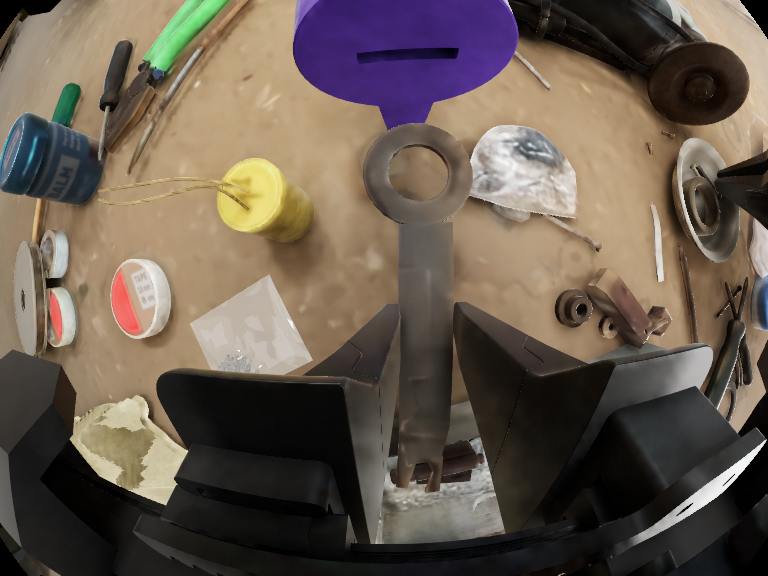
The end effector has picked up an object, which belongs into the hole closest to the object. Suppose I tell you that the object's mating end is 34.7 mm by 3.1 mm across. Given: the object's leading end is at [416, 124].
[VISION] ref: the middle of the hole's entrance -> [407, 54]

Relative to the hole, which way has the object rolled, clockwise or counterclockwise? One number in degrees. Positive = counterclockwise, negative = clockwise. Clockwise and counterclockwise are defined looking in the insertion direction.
-1

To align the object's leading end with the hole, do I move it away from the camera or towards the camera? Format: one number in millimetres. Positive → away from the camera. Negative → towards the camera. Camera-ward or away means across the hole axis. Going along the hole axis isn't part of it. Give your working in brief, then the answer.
Leading end at [416, 124], hole at [407, 54]
Gap along the axis ≈ 28.0 mm
Pushed straight in, it lands at [408, 67]
Its miss has a component of 12.8 px away from the camera
Scale that way ≈ 1.47 px/mm
Offset = 12.8 / 1.47 = 8.7 mm
Answer: -8.7

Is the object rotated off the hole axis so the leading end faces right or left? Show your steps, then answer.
Leading end at [416, 124]
50 mm back along its center line: [420, 257]
If it were straight, that would be at [430, 256]
The difference has a component of 10.2 px left
At about 2.88 px/mm, that's 10.2 / 2.88 = 3.5 mm
Its back end leans asin(3.5 / 50) = 4° that way, so its leading end points right
Answer: right
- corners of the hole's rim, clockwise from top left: [355, 53], [459, 47], [456, 58], [357, 64]
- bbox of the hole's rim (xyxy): [355, 47, 459, 64]
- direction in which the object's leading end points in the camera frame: [-0.01, -1.00, -0.05]
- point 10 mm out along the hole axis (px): [410, 73]
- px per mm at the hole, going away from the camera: 1.5
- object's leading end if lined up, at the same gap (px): [416, 113]
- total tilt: 4 deg
